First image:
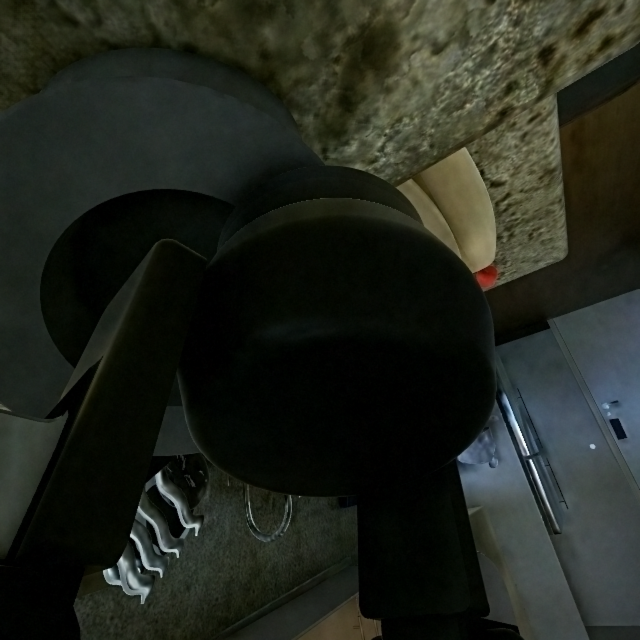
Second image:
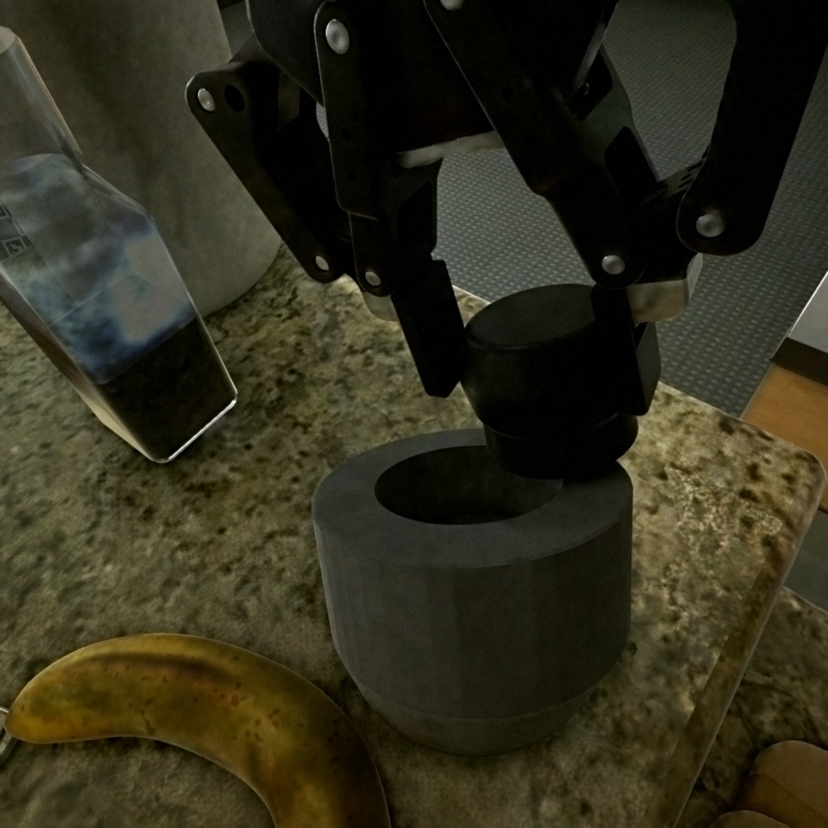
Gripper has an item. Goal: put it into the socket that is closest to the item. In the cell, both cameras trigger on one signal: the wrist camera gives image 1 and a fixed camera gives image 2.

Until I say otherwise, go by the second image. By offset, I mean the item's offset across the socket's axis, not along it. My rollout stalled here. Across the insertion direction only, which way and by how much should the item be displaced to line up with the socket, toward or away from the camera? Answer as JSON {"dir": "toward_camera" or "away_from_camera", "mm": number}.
{"dir": "toward_camera", "mm": 18}
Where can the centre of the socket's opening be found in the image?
(466, 479)
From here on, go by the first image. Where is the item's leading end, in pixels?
(323, 271)
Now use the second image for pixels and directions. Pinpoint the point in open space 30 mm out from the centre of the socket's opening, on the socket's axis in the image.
(459, 384)
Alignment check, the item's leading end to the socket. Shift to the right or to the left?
left
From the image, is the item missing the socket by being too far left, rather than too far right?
No
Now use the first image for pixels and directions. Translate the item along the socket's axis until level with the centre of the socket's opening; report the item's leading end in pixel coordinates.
(314, 259)
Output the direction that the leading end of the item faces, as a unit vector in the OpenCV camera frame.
[-0.06, -0.66, 0.75]
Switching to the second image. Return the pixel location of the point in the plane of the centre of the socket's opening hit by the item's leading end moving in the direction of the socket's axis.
(560, 454)
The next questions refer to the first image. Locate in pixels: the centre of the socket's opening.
(182, 313)
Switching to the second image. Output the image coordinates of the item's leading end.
(559, 432)
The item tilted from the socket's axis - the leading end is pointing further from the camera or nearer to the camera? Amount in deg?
15° further
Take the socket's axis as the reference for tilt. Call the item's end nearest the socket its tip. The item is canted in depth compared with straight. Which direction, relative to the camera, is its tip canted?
Away from the camera
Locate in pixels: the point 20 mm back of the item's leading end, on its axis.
(549, 379)
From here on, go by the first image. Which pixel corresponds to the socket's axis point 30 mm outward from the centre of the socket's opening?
(177, 394)
